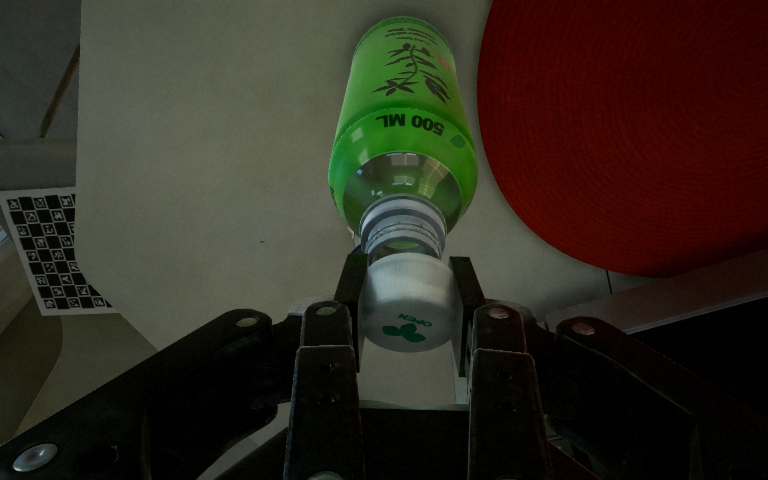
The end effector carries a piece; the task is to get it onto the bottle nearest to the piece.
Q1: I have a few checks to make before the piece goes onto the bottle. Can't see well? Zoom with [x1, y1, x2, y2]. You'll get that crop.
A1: [310, 200, 480, 370]
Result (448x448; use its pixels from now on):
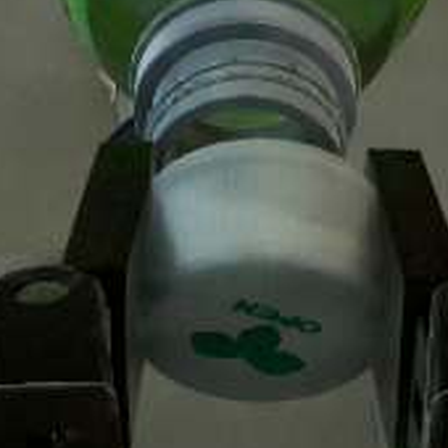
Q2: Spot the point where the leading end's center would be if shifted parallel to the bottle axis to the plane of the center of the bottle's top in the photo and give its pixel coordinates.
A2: (259, 150)
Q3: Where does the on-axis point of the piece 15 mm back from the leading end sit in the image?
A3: (260, 320)
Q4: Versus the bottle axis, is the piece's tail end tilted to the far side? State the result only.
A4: Yes
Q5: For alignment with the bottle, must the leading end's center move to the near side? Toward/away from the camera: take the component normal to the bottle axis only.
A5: No
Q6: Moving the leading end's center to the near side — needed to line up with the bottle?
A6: No
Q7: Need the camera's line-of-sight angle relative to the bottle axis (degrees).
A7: 41°
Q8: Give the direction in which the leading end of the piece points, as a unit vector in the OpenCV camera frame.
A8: [0.03, -0.72, 0.70]
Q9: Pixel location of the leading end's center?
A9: (260, 217)
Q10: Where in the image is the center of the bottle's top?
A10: (244, 173)
